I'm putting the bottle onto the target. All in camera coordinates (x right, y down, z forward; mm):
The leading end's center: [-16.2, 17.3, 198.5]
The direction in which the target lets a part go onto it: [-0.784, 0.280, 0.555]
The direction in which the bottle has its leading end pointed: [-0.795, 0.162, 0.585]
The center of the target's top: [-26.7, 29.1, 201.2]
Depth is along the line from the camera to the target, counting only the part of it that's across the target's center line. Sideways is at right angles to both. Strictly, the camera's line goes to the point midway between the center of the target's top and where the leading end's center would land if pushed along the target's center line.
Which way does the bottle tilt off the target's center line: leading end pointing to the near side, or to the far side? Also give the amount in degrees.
far side, 2 degrees
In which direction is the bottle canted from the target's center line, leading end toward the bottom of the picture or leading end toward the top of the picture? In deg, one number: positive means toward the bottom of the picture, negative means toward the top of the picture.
-7
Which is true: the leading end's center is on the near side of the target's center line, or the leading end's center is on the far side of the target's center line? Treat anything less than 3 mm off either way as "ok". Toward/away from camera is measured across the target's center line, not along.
far side
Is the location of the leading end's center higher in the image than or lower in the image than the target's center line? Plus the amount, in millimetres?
higher, 8.0 mm
